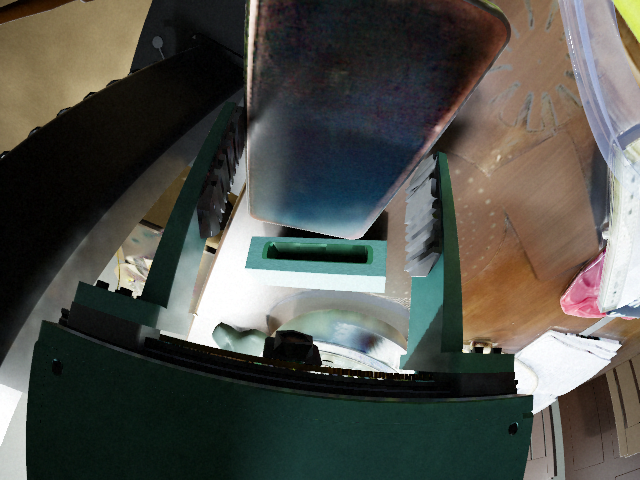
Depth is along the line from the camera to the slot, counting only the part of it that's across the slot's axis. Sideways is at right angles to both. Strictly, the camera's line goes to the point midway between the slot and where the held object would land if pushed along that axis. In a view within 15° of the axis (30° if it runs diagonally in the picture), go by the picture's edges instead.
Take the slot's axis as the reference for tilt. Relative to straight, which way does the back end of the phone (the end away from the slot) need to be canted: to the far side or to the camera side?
Far side
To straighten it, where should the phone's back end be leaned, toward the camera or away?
It should be leaned away from the camera.
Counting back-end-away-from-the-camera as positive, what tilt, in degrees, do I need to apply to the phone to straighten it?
12 degrees
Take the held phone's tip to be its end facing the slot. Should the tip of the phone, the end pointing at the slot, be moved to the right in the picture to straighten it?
Yes
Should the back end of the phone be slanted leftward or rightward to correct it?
It should be slanted leftward.
